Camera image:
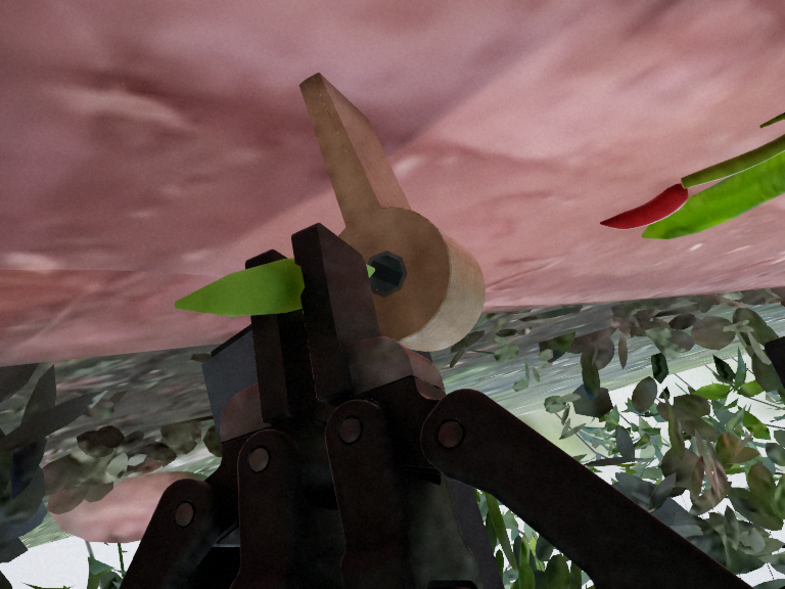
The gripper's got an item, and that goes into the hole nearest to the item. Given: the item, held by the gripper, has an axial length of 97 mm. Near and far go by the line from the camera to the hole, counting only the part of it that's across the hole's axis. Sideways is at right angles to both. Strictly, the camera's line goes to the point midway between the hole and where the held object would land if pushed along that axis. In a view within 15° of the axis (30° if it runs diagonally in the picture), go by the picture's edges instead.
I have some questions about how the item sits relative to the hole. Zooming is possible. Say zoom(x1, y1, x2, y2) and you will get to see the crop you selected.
zoom(330, 220, 440, 330)
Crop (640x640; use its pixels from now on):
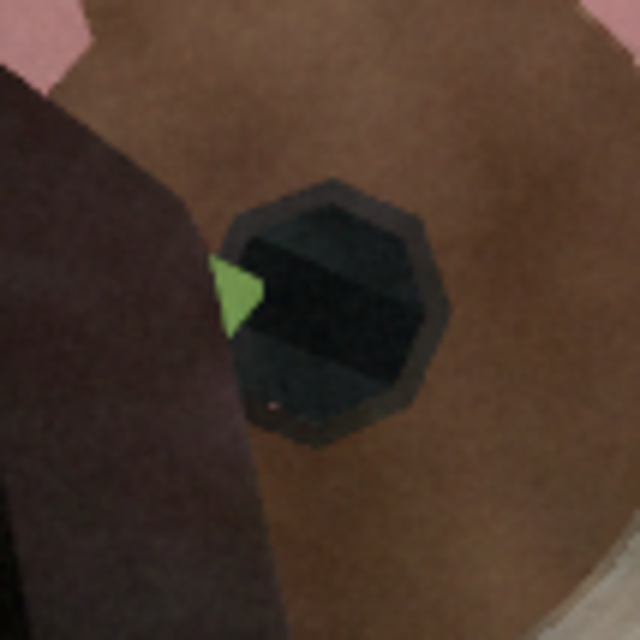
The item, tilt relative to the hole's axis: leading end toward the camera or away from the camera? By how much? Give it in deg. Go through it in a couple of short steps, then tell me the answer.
Leading end at (255,289)
10 mm back along its center line: (189,301)
If it were straight, that would be at (171,252)
The difference has a component of 33.3 px toward the camera
At about 18.61 px/mm, that's 33.3 / 18.61 = 1.8 mm
Its rear end leans asin(1.8 / 10) = 10° that way, so its leading end points away from the camera
Answer: away, 10°
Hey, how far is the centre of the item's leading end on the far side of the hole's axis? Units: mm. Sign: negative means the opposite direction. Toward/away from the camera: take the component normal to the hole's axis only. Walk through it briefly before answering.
Leading end at (255,289), hole at (318,313)
Gap along the axis ≈ 11.9 mm
Pushed straight in, it lands at (345,327)
Its miss has a component of 30.5 px toward the camera
Scale that way ≈ 17.03 px/mm
Offset = 30.5 / 17.03 = 1.8 mm
Answer: -1.8
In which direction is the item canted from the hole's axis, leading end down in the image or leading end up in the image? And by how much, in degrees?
up, 10°
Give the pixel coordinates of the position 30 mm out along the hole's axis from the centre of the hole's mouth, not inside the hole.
(66,204)
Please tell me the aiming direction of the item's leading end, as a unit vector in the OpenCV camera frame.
[0.29, -0.10, 0.95]
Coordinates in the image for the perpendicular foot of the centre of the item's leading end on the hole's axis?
(227,273)
